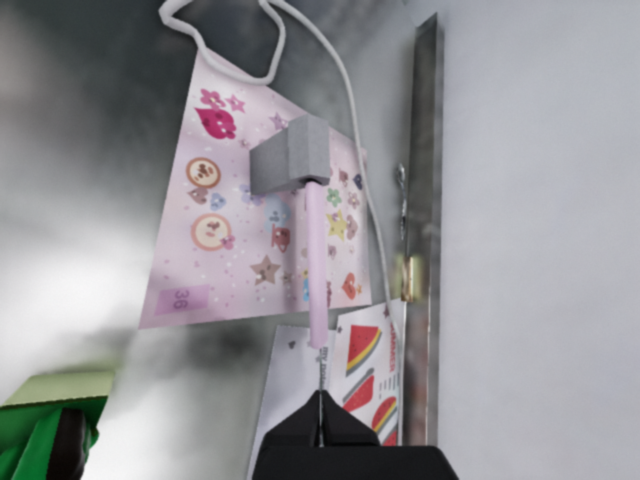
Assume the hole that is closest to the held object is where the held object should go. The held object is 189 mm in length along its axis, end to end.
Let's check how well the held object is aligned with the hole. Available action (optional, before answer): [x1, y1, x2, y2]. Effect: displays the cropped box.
[290, 140, 410, 260]
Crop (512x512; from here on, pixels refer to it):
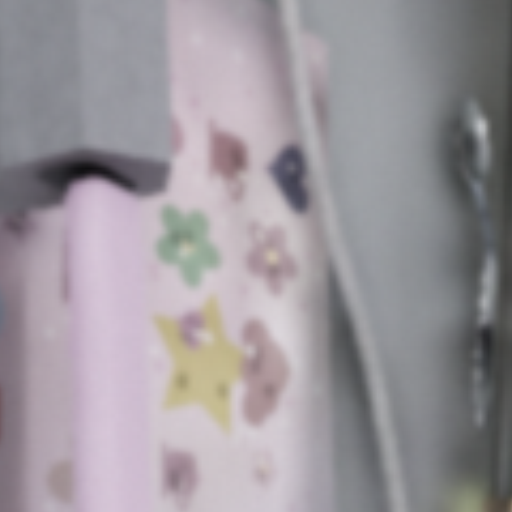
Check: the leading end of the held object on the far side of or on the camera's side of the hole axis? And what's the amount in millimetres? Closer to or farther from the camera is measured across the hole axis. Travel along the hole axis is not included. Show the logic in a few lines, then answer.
Leading end at (104, 185), hole at (87, 181)
Gap along the axis ≈ 1.7 mm
Pushed straight in, it lands at (103, 175)
Its miss has a component of 5.8 px towards the camera
Scale that way ≈ 2.0 px/mm
Offset = 5.8 / 2.0 = 2.9 mm
Answer: 2.9 mm to the camera's side
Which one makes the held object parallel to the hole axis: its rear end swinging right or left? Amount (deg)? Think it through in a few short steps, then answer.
Leading end at (104, 185)
30 mm back along its center line: (108, 373)
If it were straight, that would be at (111, 373)
The difference has a component of 2.5 px left
At about 6.33 px/mm, that's 2.5 / 6.33 = 0.4 mm
Its rear end leans asin(0.4 / 30) = 1° that way, so its leading end points right
Answer: 1 degree right
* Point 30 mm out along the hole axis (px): (94, 365)
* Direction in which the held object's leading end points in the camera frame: [-0.03, -1.00, 0.03]
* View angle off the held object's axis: 72 degrees
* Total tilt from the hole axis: 1 degree
